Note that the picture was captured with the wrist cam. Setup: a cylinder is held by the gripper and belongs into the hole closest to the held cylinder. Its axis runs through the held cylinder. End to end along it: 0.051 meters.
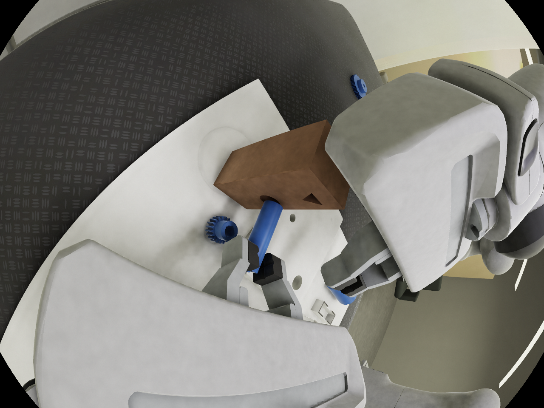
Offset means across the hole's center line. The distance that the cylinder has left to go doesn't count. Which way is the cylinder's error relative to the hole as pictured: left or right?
Right
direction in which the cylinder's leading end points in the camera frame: [0.36, -0.86, 0.37]
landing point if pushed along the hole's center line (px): (274, 202)
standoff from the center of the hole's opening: 1.8 mm
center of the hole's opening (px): (269, 201)
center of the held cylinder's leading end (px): (273, 204)
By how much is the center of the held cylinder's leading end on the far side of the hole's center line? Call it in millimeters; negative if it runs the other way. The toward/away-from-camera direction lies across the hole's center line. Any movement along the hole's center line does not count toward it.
-1.1
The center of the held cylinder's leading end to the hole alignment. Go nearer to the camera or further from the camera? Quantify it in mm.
1.1 mm further
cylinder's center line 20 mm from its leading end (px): (263, 229)
